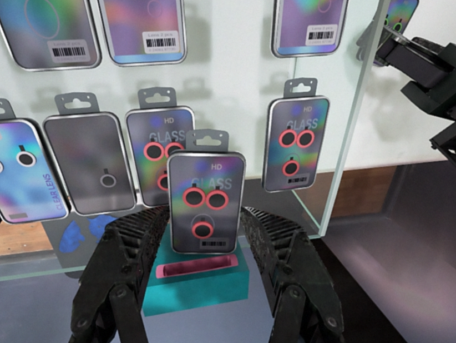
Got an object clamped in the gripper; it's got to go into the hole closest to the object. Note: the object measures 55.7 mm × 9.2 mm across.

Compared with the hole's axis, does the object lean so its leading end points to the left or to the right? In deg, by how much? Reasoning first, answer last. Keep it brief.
Leading end at [203, 250]
50 mm back along its center line: [205, 202]
If it were straight, that would be at [200, 203]
The difference has a component of 5.2 px to the right
At about 1.3 px/mm, that's 5.2 / 1.3 = 4.0 mm
Its rear end leans asin(4.0 / 50) = 5° that way, so its leading end points to the left
Answer: 5° left
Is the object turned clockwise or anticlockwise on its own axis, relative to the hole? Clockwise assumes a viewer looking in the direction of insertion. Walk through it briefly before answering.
Across its leading end, its midline runs from [176, 250] to [230, 251]
Matched to the hole, that would run from [176, 253] to [230, 248]
So it's rolled about 7° clockwise
Answer: Clockwise
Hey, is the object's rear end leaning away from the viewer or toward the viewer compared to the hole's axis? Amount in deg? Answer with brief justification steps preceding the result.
Leading end at [203, 250]
50 mm back along its center line: [205, 202]
If it were straight, that would be at [200, 203]
The difference has a component of 0.6 px away from the viewer
At about 0.79 px/mm, that's 0.6 / 0.79 = 0.8 mm
Its rear end leans asin(0.8 / 50) = 1° that way, so its leading end points toward the viewer
Answer: 1° away
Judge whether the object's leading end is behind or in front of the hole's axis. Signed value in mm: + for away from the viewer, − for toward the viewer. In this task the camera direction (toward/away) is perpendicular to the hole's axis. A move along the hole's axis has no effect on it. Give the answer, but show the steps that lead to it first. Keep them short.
Leading end at [203, 250], hole at [197, 265]
Gap along the axis ≈ 5.4 mm
Pushed straight in, it lands at [203, 255]
Its miss has a component of 9.7 px away from the viewer
Scale that way ≈ 0.97 px/mm
Offset = 9.7 / 0.97 = 10.0 mm
Answer: +10.0
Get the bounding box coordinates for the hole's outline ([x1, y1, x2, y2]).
[162, 255, 230, 275]
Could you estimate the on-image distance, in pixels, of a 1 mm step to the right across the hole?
1.2
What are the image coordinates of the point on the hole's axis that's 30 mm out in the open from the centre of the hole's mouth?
[195, 239]
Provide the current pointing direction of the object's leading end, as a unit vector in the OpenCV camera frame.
[-0.03, 0.90, 0.43]
